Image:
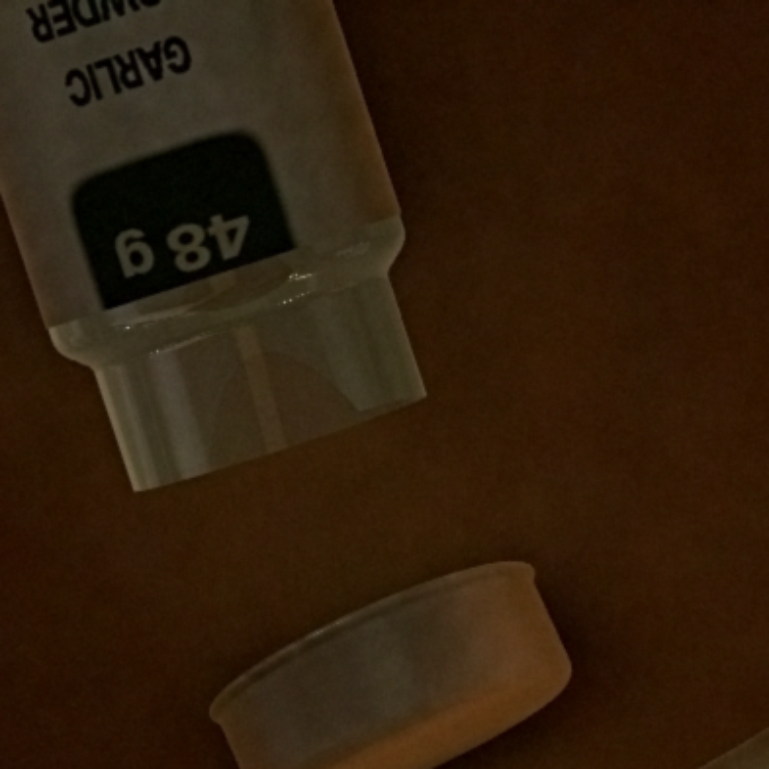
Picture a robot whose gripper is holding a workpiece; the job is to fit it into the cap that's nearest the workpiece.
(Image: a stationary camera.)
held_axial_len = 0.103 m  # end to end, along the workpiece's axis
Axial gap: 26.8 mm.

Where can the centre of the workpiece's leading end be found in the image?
(280, 442)
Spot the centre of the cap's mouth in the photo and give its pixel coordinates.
(371, 640)
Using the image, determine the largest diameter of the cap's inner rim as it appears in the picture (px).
342 px
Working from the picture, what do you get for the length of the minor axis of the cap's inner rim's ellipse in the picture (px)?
60 px
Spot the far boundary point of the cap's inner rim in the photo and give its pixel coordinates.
(383, 667)
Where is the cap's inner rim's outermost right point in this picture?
(528, 569)
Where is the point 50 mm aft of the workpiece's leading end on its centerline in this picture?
(145, 32)
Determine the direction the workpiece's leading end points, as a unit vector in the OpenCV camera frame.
[0.31, 0.95, 0.08]
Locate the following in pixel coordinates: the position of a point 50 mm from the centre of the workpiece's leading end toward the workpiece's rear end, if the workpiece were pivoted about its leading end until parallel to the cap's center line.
(109, 67)
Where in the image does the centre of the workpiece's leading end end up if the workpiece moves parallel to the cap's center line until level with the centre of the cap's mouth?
(374, 649)
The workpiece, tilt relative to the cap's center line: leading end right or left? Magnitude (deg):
left, 6.2°
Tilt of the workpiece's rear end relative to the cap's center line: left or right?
right
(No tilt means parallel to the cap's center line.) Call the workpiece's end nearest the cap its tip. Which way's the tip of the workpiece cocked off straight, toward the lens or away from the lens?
Away
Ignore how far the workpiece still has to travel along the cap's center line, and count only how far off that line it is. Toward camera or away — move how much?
6 mm toward the camera.
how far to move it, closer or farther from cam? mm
closer, 6 mm
